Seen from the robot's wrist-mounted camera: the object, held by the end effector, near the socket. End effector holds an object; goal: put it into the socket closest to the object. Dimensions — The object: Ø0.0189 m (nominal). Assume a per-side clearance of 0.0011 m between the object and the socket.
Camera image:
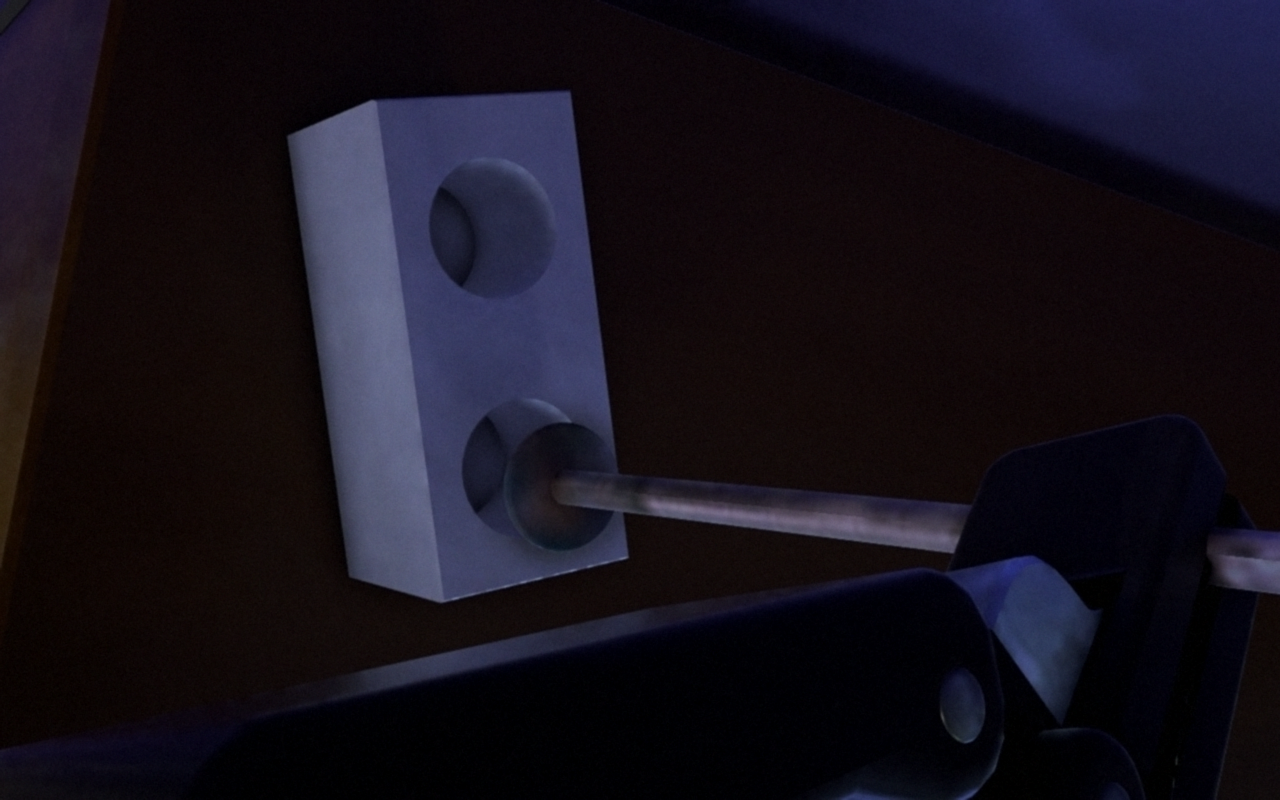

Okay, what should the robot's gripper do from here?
Shift the object 0.22 cm toward the top of the picture and 0.13 cm to the near side. Then guide it straight in.
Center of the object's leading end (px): [559, 486]
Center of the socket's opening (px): [525, 468]
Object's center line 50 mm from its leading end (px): [769, 508]
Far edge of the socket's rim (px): [585, 474]
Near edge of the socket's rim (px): [462, 461]
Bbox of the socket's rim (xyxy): [461, 398, 586, 538]
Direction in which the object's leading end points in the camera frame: [-0.55, -0.01, 0.84]
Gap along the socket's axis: 0.88 cm
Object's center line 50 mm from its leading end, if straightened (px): [761, 509]
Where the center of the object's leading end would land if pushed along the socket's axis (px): [531, 483]
